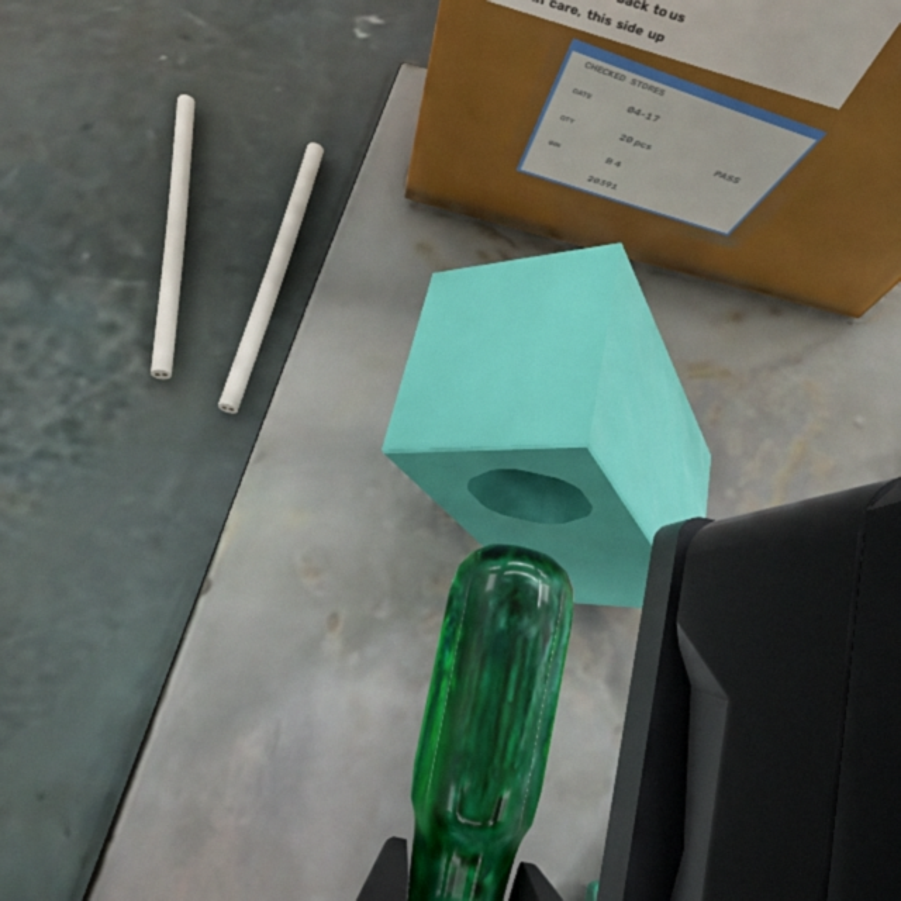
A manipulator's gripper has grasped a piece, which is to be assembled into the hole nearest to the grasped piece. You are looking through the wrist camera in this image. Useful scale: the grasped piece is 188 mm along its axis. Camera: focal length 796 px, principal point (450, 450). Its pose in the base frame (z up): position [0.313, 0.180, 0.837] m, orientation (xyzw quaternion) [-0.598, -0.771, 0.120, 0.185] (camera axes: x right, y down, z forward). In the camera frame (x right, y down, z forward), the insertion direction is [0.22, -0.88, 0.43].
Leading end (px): (521, 547)
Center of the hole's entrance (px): (529, 498)
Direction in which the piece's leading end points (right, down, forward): [0.21, -0.95, 0.22]
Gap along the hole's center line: 11.2 mm
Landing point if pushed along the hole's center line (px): (531, 495)
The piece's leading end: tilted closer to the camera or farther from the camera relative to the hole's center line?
Closer
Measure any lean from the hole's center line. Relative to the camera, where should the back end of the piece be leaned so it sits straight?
Toward the camera
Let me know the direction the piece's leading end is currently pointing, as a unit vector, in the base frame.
[-0.98, -0.04, 0.22]
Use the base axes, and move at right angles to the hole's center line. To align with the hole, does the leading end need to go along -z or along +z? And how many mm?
1.6 mm -z
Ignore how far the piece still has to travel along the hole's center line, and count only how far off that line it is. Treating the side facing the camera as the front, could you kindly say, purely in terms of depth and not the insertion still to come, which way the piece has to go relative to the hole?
Toward the back
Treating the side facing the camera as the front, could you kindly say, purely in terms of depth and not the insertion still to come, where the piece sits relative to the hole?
In front of it
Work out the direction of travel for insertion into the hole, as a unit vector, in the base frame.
[-1.00, 0.00, 0.00]
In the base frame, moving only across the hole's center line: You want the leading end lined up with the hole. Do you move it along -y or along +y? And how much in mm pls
0.0 mm
